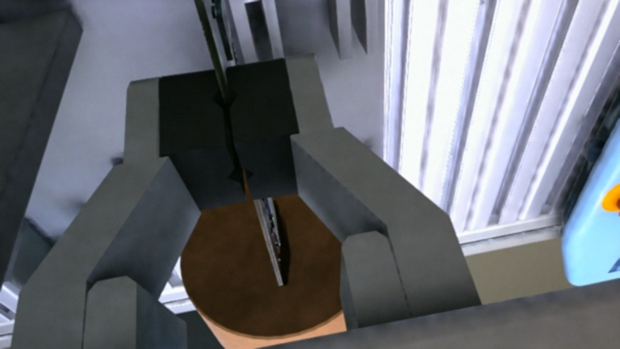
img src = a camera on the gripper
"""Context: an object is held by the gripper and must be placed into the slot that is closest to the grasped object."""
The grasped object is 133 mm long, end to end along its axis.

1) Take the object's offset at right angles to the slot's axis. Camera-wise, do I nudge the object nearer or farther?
farther

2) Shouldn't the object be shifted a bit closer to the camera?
No

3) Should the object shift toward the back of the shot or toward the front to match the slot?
Toward the back

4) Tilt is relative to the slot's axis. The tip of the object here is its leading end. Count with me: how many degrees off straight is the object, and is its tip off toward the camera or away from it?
5 degrees, away from the camera.

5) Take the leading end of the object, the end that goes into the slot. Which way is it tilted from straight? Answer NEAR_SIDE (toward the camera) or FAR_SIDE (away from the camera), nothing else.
FAR_SIDE

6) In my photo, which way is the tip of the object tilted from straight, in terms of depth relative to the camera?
Away from the camera
